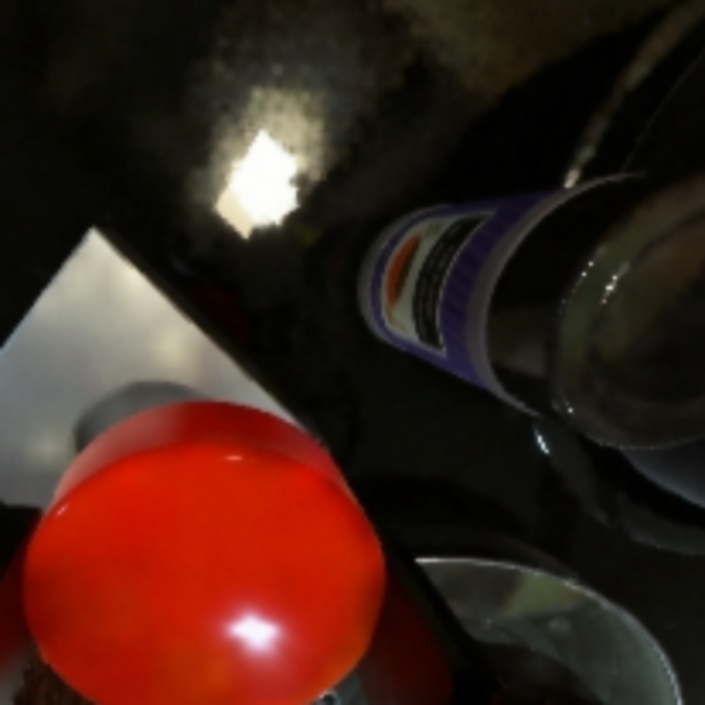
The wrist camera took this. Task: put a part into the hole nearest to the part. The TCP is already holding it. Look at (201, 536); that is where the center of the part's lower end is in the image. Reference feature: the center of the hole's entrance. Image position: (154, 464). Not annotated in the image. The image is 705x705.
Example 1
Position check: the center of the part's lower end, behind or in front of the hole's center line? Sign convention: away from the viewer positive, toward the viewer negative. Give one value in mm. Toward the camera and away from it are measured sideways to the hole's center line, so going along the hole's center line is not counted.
-16.7

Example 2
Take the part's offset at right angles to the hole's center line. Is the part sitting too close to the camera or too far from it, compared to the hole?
Too close

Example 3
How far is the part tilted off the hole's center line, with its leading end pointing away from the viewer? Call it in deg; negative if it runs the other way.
-1

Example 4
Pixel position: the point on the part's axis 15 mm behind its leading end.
(201, 583)

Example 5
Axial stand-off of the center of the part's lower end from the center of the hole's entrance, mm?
Unclear at this size: roughly 62 to 80 mm. A closer look would settle it.

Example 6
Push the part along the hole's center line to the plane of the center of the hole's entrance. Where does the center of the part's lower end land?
(201, 420)

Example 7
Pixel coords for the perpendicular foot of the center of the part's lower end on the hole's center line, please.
(126, 599)

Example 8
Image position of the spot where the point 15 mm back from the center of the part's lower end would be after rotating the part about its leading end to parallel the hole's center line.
(201, 583)
